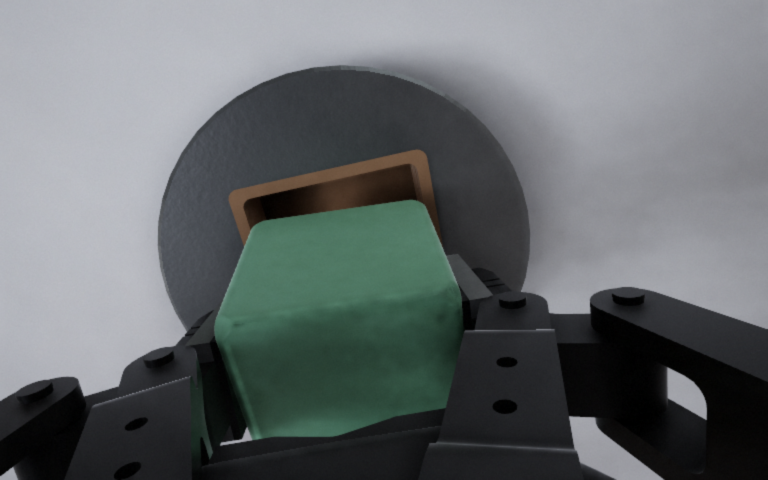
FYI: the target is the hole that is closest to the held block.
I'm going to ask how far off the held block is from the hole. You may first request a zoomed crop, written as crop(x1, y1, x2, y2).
crop(70, 40, 510, 480)
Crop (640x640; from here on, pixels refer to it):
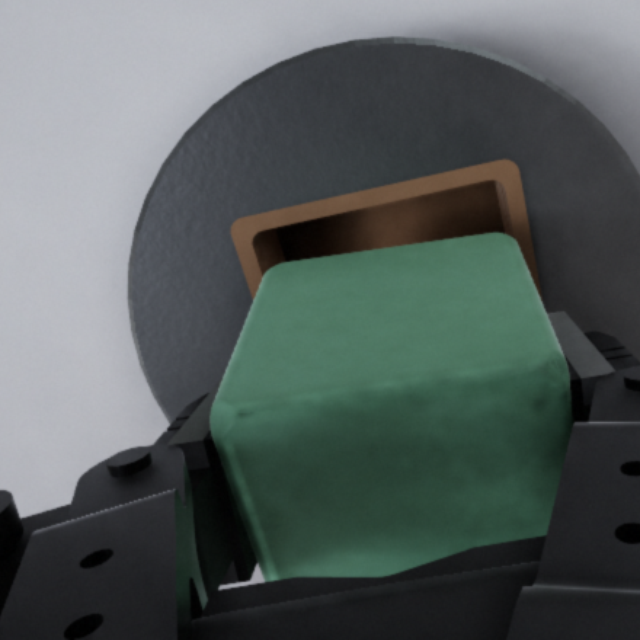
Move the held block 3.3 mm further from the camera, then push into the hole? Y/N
No. That move goes the wrong way. Tilt the held block's back end 7° nearer to the camera, pivoting on its leading end. Twist it 5° anticlockwise, as seen from its back end. Shift the held block 3.3 mm nearer to the camera. Then push it straight in.
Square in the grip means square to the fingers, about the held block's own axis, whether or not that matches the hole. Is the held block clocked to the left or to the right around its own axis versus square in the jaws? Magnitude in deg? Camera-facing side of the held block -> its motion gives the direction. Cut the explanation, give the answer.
0°
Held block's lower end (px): [408, 350]
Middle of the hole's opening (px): [406, 323]
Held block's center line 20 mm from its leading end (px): [410, 409]
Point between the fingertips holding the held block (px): [409, 394]
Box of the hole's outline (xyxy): [248, 177, 545, 452]
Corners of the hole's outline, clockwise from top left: [248, 233], [502, 177], [545, 402], [320, 452]
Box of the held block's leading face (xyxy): [265, 226, 529, 456]
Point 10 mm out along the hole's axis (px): [405, 343]
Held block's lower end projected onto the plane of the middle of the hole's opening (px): [408, 337]
